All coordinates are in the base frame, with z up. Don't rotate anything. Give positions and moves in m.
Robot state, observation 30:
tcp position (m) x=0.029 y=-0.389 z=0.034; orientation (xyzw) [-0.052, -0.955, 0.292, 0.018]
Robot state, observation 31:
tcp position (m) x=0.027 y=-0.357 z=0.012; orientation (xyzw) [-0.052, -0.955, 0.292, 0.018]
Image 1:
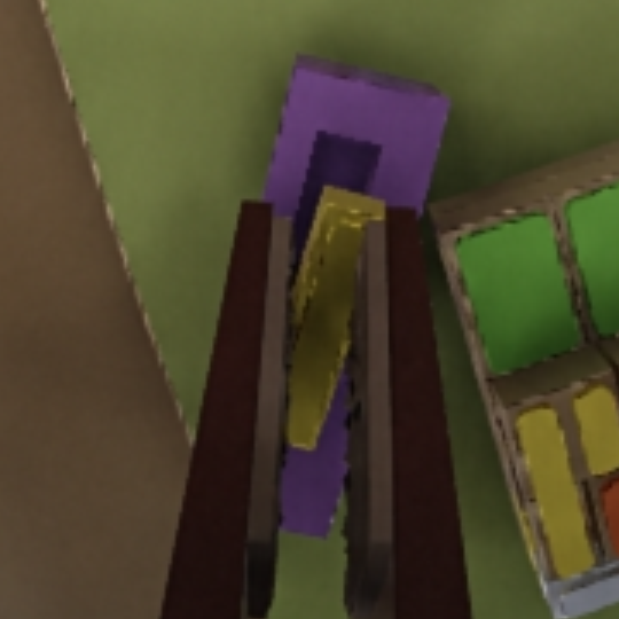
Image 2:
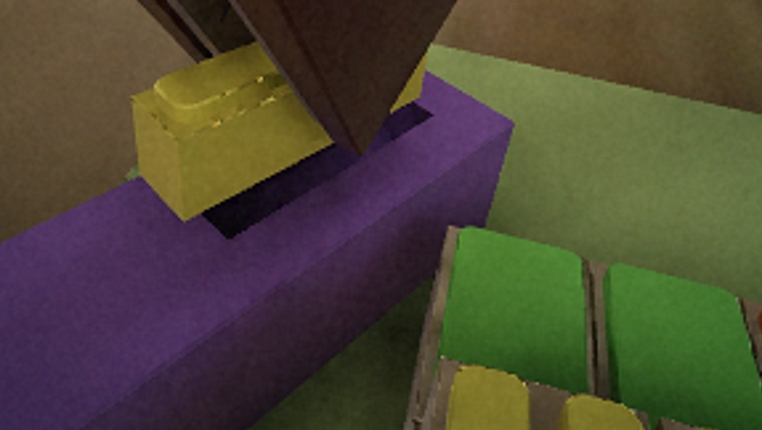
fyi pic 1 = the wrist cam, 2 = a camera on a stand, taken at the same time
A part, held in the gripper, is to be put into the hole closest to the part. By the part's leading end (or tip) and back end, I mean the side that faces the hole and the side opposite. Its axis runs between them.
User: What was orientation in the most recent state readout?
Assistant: [-0.052, -0.955, 0.292, 0.018]
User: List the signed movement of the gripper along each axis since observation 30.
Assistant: x=-0.002 y=0.032 z=-0.022
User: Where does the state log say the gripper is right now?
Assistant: x=0.027 y=-0.357 z=0.012
